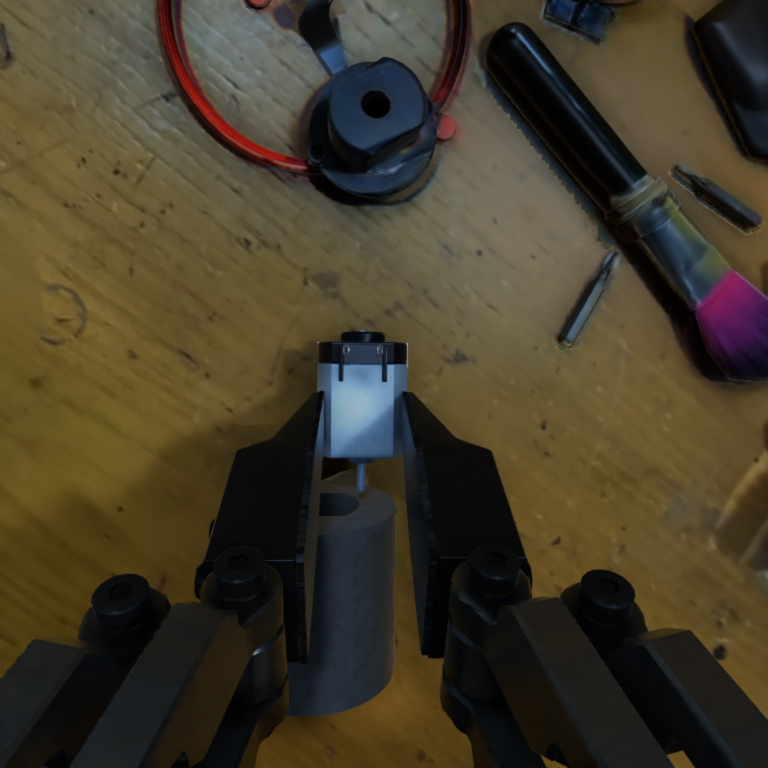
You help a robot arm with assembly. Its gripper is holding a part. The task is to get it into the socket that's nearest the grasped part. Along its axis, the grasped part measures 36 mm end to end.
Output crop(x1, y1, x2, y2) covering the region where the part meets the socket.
crop(250, 250, 580, 580)
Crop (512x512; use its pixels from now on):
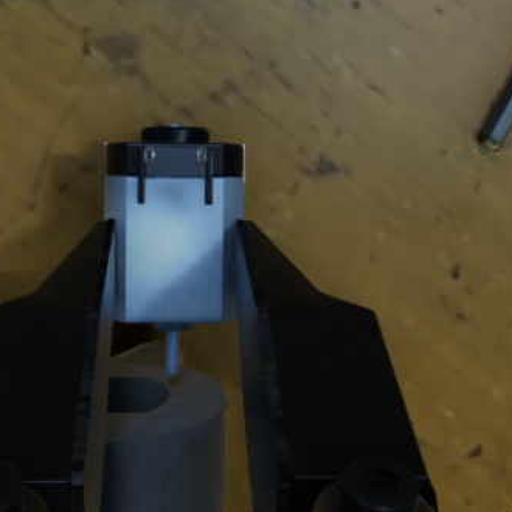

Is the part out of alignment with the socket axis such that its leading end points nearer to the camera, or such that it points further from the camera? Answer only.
Nearer

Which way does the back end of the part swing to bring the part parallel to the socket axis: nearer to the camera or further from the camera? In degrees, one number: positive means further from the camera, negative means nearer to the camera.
-7
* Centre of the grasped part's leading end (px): (172, 375)
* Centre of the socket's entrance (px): (97, 394)
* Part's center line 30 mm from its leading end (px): (174, 168)
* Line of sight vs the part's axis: 79°
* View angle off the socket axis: 71°
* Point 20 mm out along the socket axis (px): (97, 259)
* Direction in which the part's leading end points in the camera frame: [-0.01, 1.00, 0.03]
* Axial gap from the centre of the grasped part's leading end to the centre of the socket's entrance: 3 mm
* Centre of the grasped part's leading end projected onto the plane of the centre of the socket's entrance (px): (172, 394)
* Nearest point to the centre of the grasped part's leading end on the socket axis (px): (97, 374)
